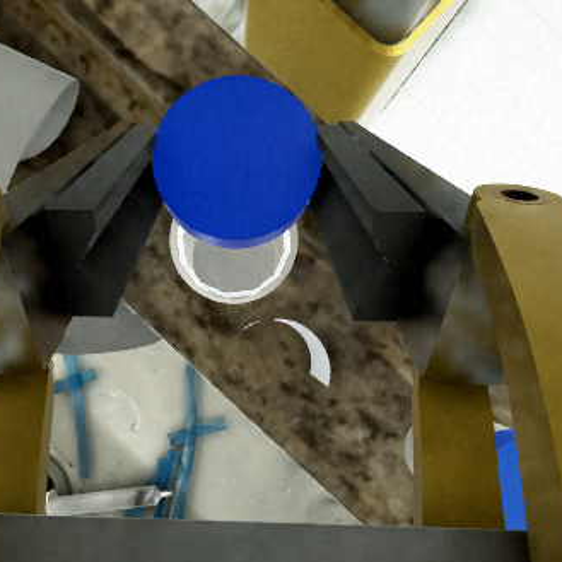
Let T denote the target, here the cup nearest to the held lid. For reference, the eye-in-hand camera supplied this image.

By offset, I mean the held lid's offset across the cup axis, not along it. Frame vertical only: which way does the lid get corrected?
Toward the bottom
